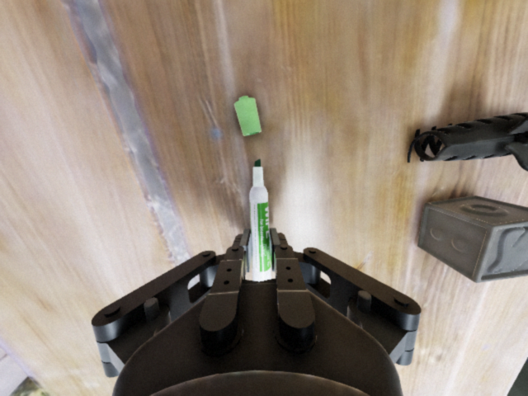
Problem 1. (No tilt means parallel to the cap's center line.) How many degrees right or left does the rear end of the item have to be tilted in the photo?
12° right.

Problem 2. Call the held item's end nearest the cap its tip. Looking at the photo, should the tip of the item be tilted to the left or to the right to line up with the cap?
To the left.

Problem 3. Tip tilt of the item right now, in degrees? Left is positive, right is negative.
-12°
